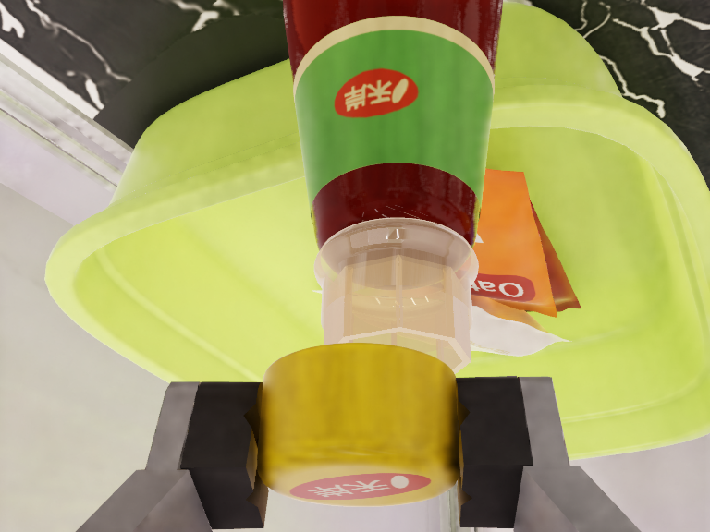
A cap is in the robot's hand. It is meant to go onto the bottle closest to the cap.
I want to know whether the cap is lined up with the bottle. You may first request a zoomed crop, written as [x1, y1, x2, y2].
[140, 142, 530, 532]
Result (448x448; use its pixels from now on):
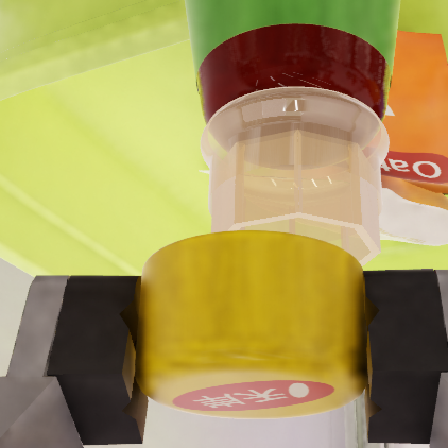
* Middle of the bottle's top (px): (296, 251)
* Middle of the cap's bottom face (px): (252, 274)
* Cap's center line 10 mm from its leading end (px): (252, 344)
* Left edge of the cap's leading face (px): (143, 274)
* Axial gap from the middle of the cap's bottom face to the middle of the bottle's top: 6.9 mm
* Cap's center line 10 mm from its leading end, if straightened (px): (251, 343)

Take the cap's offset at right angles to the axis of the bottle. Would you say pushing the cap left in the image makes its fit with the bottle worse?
Yes

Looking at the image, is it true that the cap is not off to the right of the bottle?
Yes

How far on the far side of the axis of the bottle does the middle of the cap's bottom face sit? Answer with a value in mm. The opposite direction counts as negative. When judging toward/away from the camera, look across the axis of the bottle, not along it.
-7.1

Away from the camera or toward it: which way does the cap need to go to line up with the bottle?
away

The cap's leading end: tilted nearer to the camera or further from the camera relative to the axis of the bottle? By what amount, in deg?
1° nearer
